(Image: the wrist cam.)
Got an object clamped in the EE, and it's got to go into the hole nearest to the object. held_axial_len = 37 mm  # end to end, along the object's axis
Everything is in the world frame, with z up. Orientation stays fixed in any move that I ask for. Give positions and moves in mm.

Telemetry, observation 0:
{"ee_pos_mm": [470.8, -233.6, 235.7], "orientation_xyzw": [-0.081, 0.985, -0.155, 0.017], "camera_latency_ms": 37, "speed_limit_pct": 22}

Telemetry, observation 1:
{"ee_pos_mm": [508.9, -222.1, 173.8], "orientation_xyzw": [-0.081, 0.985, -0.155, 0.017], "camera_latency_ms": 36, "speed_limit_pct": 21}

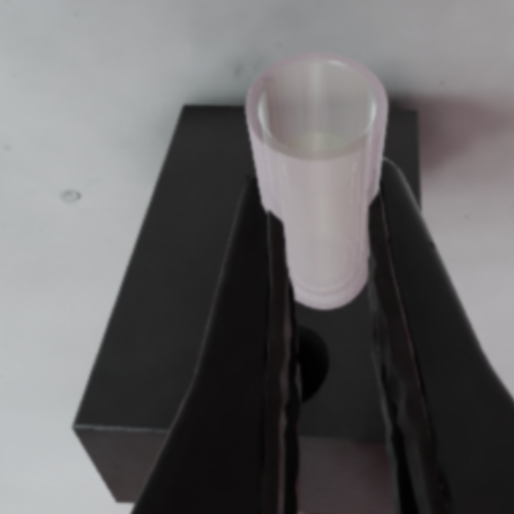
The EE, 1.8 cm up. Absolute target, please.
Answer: [508.9, -222.1, 191.8]
